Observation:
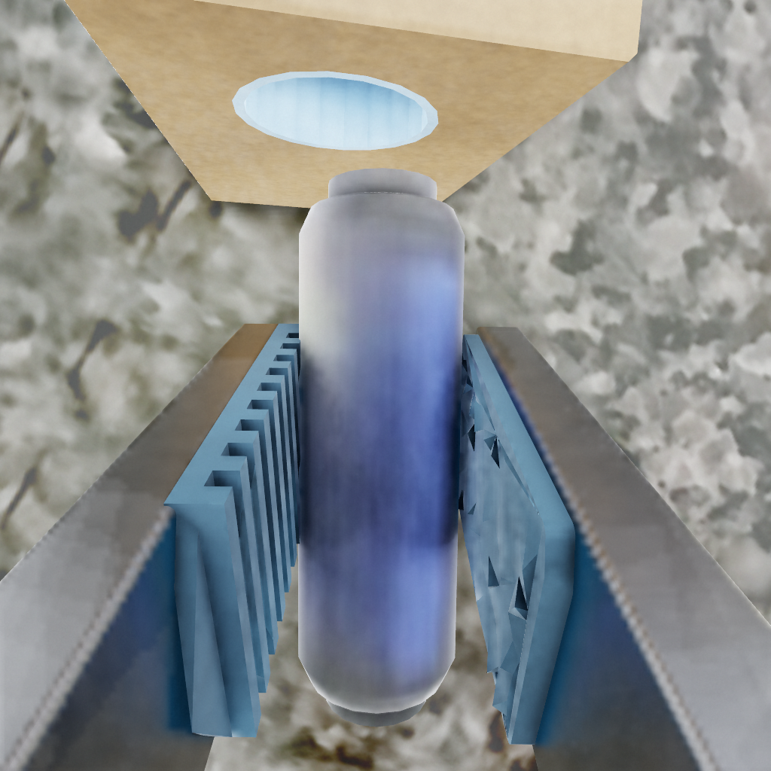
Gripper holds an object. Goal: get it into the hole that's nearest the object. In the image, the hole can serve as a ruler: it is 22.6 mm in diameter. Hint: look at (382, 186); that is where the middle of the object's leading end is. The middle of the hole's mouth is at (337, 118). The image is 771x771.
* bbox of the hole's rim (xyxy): [243, 77, 426, 147]
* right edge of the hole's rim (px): (427, 124)
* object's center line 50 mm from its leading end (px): (377, 564)
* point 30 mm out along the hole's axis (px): (330, 355)
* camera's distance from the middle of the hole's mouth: 7.4 cm
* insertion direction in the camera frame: [0.04, -0.99, -0.13]
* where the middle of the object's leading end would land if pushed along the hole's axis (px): (385, 121)
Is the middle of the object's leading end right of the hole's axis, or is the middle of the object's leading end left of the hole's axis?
right
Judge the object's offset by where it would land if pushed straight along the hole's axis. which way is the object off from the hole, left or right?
right
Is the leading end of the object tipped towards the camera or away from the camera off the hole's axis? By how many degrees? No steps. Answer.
away, 3.6°
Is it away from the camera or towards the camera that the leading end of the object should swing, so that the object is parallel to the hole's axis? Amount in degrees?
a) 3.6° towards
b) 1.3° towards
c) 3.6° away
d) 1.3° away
a
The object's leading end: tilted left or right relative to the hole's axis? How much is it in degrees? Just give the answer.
left, 1.5°
